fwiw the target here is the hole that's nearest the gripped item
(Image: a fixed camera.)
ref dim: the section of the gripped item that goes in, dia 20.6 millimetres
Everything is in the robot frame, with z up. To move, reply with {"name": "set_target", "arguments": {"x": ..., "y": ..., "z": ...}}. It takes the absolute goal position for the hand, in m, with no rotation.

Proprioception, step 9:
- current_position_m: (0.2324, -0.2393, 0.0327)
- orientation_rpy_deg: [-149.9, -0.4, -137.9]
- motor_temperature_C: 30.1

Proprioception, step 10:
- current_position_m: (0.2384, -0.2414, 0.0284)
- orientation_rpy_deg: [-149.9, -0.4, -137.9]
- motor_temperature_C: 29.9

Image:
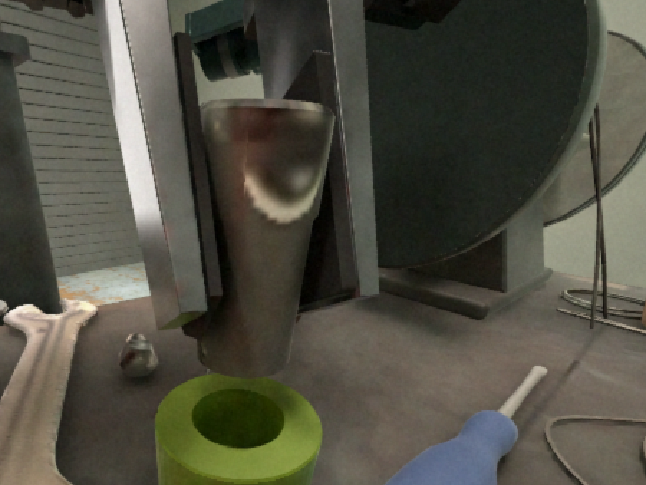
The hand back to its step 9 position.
{"name": "set_target", "arguments": {"x": 0.2324, "y": -0.2393, "z": 0.0327}}
